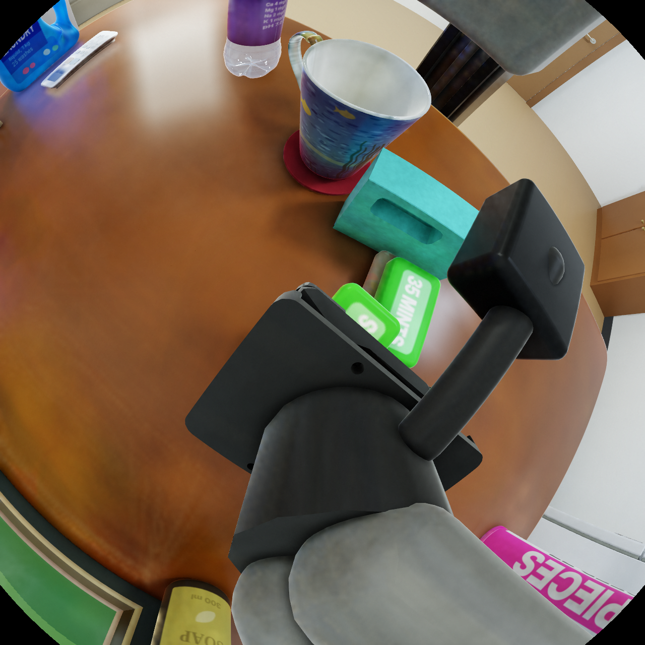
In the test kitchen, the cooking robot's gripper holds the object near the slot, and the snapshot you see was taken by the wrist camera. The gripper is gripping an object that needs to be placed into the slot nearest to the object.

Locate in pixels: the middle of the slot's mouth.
(406, 222)
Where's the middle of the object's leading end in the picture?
(376, 302)
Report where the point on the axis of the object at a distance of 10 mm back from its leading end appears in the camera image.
(367, 313)
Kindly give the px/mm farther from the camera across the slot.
0.8
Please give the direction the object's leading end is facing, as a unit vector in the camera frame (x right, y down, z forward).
[0.64, -0.77, -0.01]
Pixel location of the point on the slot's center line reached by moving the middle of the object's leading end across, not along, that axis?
(379, 298)
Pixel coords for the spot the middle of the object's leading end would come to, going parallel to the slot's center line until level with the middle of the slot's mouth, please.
(402, 229)
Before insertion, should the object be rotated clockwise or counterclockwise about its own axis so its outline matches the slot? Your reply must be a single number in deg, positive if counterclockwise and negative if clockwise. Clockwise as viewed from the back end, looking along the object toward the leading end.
-2.1
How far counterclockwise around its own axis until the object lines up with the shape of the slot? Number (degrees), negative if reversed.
-2.1
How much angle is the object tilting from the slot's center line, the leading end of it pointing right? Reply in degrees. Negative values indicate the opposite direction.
+18.1
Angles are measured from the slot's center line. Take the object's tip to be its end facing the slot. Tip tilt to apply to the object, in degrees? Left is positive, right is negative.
+18.1°
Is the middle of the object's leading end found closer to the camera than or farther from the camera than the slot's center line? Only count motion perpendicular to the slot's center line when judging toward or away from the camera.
farther
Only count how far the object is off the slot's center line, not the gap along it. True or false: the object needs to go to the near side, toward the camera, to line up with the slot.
True
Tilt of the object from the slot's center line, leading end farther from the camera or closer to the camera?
closer
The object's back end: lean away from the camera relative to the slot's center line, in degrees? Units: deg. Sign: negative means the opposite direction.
+6.7
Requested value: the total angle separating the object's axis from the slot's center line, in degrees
19.3
